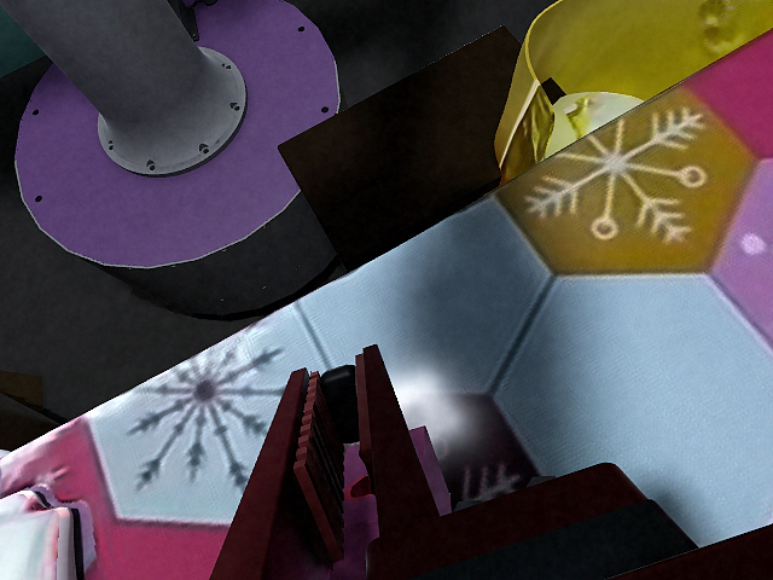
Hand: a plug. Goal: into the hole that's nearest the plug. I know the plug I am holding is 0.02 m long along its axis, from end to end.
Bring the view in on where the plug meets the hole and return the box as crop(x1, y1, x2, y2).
crop(270, 330, 510, 570)
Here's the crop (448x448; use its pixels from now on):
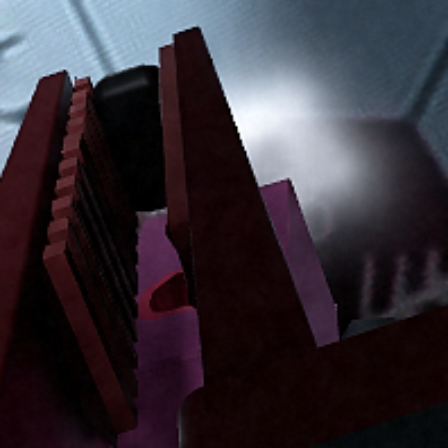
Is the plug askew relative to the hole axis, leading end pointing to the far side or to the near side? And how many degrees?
7.1° to the far side
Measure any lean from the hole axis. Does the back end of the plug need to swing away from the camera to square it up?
Yes
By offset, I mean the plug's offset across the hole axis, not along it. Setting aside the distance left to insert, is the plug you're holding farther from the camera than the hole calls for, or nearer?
Nearer
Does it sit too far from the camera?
No.
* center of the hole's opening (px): (198, 284)
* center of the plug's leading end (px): (170, 202)
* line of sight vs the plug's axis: 63.6°
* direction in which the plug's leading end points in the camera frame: [0.31, 0.93, 0.20]
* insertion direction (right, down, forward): [0.33, 0.94, 0.08]
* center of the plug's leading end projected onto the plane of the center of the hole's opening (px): (204, 296)
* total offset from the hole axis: 4 mm
